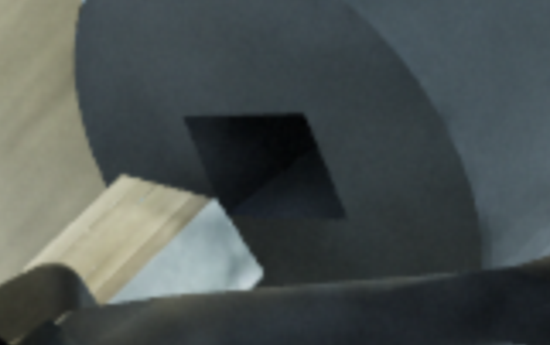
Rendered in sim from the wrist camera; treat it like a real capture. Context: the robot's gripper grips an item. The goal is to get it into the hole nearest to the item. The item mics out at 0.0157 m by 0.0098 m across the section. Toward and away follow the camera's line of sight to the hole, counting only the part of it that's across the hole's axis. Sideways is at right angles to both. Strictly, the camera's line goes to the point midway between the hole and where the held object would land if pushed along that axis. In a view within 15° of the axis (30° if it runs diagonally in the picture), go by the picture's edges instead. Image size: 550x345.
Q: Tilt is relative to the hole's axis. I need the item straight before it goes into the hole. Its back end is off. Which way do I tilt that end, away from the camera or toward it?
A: Toward the camera.
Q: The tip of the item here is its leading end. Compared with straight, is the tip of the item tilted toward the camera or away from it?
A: The tip is tilted 13° toward the camera.
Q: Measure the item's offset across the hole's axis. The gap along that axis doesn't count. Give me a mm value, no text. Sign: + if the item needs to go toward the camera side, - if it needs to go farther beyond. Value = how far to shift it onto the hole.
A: 3.4
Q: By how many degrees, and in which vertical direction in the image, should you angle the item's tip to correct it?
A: 7° down
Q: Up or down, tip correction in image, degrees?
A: Down 7°
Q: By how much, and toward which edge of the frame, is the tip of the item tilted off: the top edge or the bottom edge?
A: 7° toward the top edge
